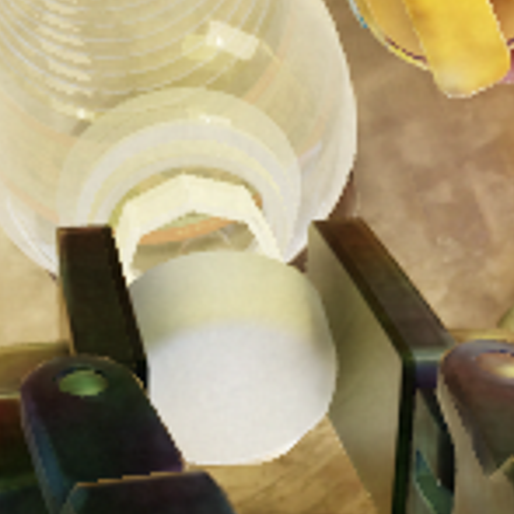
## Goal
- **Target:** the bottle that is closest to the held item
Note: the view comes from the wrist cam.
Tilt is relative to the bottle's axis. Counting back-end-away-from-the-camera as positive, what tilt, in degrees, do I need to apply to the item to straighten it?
-10 degrees
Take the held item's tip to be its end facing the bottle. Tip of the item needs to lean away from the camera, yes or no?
Yes
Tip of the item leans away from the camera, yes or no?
No
